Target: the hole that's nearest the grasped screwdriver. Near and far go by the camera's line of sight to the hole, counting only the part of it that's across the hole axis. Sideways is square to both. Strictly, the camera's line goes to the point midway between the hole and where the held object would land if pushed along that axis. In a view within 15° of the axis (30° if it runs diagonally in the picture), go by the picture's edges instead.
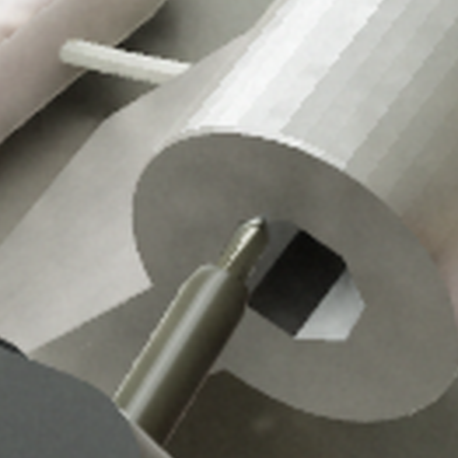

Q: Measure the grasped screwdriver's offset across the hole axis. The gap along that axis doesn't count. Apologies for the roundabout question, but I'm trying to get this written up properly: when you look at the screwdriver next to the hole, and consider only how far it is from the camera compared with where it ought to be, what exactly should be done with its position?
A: Move it farther from the camera
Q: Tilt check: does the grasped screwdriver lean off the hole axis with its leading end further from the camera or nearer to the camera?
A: nearer
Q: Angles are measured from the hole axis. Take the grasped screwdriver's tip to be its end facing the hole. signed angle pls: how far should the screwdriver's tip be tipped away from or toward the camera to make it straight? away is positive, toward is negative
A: +12°
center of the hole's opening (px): (292, 280)
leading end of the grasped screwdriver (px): (270, 208)
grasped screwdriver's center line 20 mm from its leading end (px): (154, 397)
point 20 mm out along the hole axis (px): (175, 434)
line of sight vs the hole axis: 52 degrees
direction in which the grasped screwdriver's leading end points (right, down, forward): [0.48, -0.80, 0.37]
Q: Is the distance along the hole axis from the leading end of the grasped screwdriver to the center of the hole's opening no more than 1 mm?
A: yes
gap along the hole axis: 0.3 mm
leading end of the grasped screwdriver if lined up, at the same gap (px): (290, 283)
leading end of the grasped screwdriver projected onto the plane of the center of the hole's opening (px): (272, 206)
